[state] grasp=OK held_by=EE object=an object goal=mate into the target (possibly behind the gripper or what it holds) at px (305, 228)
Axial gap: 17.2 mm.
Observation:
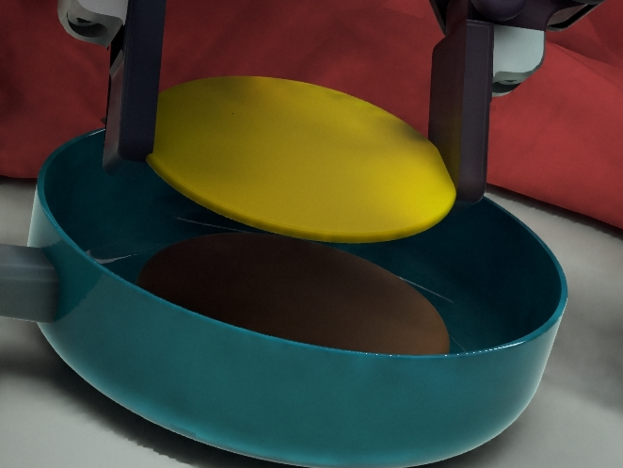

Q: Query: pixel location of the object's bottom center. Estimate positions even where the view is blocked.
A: (296, 159)
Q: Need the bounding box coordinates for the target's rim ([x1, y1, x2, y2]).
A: [44, 121, 560, 359]
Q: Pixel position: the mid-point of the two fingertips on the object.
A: (292, 214)
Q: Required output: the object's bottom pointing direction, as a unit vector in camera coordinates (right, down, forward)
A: [-0.23, 0.85, 0.47]
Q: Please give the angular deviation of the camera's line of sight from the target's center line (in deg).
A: 67°
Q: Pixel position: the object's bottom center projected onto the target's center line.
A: (323, 152)
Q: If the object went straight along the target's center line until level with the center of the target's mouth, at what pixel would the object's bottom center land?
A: (278, 236)
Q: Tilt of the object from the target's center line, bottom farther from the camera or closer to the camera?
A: Farther
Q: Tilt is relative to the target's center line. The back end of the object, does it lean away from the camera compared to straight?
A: No
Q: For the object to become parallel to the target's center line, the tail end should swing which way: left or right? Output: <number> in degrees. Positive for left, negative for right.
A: 1
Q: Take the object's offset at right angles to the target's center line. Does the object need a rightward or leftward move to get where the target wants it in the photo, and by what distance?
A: Rightward, 5.0 mm
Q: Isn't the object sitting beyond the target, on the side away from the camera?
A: No
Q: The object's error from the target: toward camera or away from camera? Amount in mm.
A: Toward camera, 7.3 mm.
